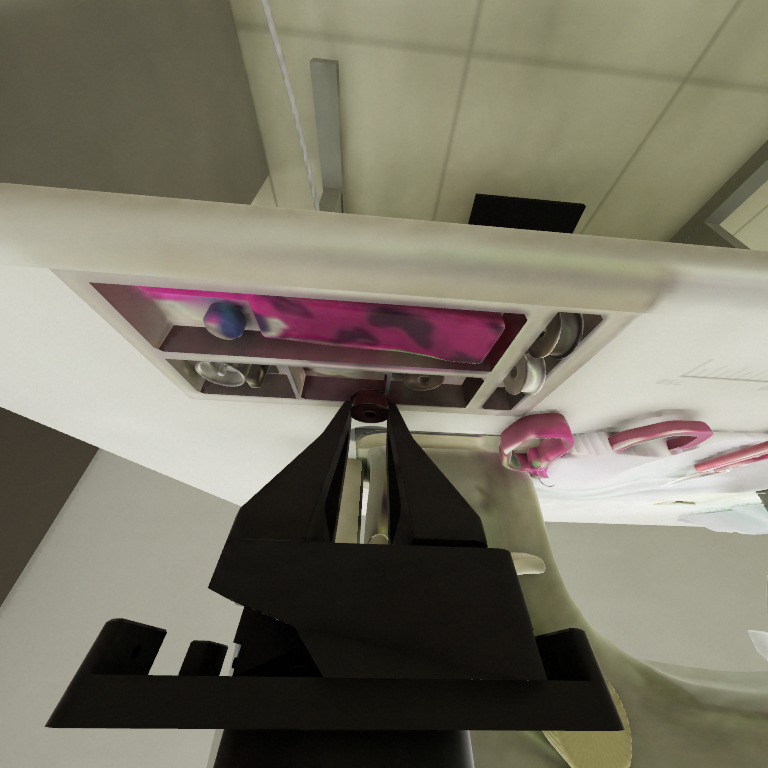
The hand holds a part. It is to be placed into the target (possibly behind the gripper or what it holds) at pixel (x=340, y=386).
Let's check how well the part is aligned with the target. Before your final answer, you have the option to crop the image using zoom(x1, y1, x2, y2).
zoom(230, 200, 520, 490)
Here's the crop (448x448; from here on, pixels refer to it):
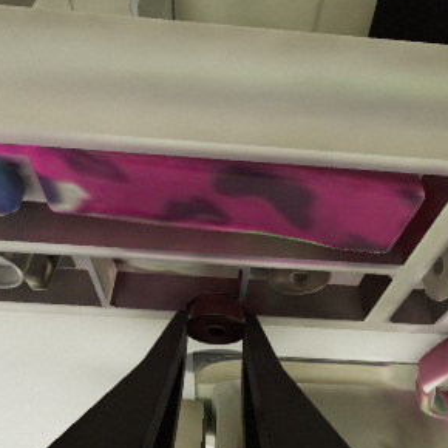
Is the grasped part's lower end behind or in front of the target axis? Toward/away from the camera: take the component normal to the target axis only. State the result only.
Behind
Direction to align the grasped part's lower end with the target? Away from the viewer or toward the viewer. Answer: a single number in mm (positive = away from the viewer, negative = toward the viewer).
-9.0
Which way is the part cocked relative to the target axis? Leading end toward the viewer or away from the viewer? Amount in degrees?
Away, 1°
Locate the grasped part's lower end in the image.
x=217, y=308
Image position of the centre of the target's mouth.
x=170, y=288
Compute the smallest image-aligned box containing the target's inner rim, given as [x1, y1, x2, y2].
[89, 256, 244, 314]
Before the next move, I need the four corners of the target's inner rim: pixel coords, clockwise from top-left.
x=89, y=256, x=244, y=265, x=237, y=314, x=108, y=307
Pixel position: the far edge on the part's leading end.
x=214, y=323
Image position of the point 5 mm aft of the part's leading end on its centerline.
x=216, y=321
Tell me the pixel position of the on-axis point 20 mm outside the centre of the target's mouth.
x=163, y=346
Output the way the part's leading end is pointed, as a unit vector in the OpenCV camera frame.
[0.04, -0.83, 0.56]
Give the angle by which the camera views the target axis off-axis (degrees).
58°
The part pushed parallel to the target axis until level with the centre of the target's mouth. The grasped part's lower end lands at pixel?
x=217, y=306
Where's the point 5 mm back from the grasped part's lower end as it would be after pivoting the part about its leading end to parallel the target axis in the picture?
x=216, y=321
